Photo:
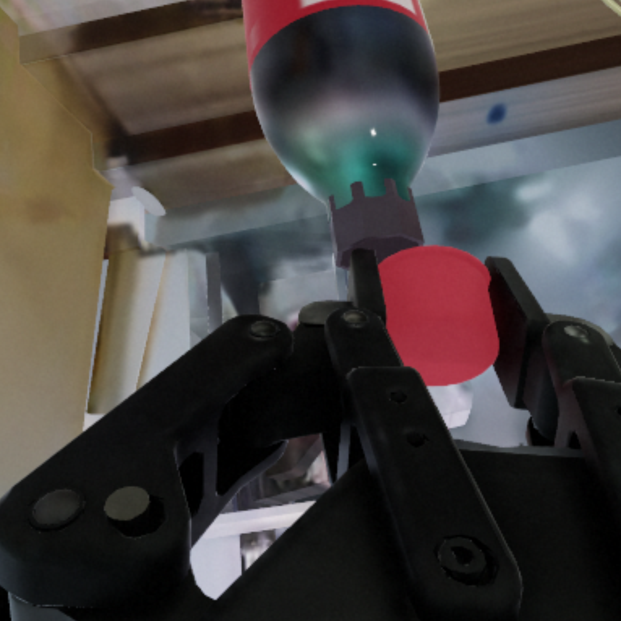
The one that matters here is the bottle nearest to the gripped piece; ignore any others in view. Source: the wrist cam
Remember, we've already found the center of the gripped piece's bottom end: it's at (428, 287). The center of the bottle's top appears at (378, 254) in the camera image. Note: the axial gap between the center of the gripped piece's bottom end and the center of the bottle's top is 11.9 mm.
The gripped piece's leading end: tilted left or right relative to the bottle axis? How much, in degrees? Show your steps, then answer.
Leading end at (428, 287)
20 mm back along its center line: (436, 351)
If it were straight, that would be at (447, 362)
The difference has a component of 9.4 px left
At about 4.09 px/mm, that's 9.4 / 4.09 = 2.3 mm
Its rear end leans asin(2.3 / 20) = 7° that way, so its leading end points right
=> Right, 7°
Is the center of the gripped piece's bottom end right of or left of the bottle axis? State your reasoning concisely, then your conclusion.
Leading end at (428, 287), bottle at (378, 254)
Gap along the axis ≈ 11.9 mm
Pushed straight on, it lands at (418, 246)
Its miss has a component of 40.3 px right
Scale that way ≈ 3.6 px/mm
Offset = 40.3 / 3.6 = 11.2 mm
=> Right
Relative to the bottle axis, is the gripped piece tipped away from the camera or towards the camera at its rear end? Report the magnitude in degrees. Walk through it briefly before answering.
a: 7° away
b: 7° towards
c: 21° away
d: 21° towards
If it were straight, the gripped piece would be seen about 71° from end-on
It's seen about 50° from end-on
Its rear end leans 71 - 50 = 21° towards the camera, so its leading end points away from the camera
=> d
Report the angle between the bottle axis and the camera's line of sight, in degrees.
67°
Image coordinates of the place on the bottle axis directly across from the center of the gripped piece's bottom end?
(387, 295)
